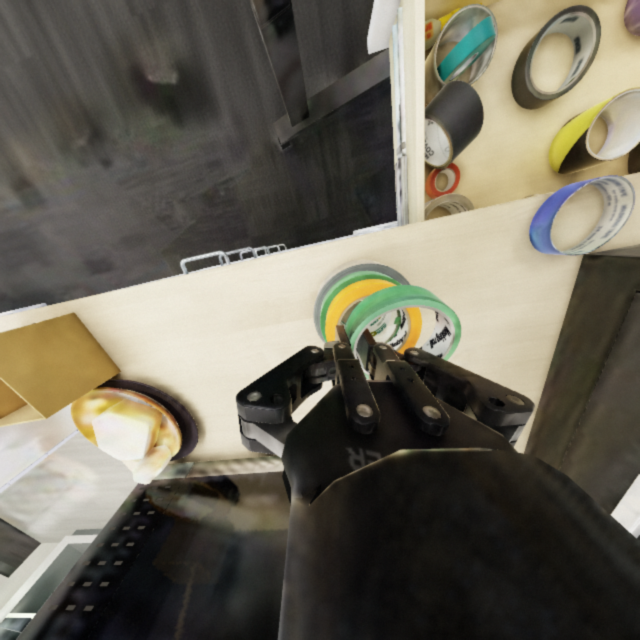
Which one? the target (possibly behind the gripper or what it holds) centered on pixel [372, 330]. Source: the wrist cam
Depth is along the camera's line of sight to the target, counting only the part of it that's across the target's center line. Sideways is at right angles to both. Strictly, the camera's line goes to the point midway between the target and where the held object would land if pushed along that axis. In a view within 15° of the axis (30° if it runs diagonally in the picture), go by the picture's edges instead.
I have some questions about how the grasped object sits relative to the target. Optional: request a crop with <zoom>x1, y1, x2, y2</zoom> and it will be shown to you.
<zoom>280, 190, 530, 440</zoom>
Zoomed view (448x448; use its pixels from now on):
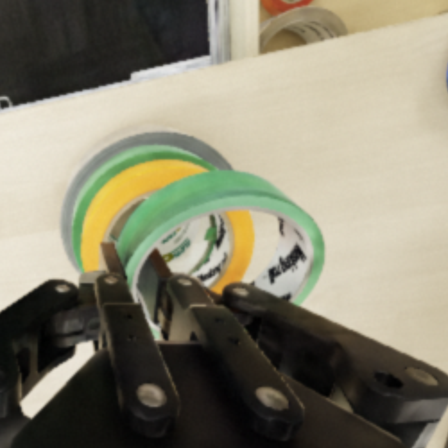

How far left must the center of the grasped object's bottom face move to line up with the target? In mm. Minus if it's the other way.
17

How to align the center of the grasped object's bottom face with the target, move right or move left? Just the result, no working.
left

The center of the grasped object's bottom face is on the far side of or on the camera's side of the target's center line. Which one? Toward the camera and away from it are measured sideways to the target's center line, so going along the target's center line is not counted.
camera's side

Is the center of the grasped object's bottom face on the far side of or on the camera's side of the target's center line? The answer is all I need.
camera's side

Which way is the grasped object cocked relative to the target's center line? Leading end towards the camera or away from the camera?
towards

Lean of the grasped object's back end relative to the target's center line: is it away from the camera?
yes

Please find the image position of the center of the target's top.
x=166, y=252

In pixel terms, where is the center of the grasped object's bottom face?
x=202, y=251

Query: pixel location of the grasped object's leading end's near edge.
x=165, y=184

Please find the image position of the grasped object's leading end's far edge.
x=230, y=303

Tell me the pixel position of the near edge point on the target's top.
x=124, y=180

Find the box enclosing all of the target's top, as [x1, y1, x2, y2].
[81, 167, 254, 322]

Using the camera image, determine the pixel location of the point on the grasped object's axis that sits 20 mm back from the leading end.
x=216, y=276

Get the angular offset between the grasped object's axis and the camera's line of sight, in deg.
41.5°

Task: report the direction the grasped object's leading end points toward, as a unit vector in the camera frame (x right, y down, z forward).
[-0.01, -0.55, 0.84]

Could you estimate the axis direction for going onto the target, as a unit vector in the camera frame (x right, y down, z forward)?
[0.05, -0.39, 0.92]

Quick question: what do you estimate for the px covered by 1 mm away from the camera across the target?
1.4

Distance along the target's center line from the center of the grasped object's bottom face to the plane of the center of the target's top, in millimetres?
29 mm

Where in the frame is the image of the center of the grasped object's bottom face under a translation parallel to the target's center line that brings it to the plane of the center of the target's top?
x=187, y=229

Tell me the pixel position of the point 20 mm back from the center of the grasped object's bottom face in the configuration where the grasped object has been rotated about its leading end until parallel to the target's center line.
x=215, y=270
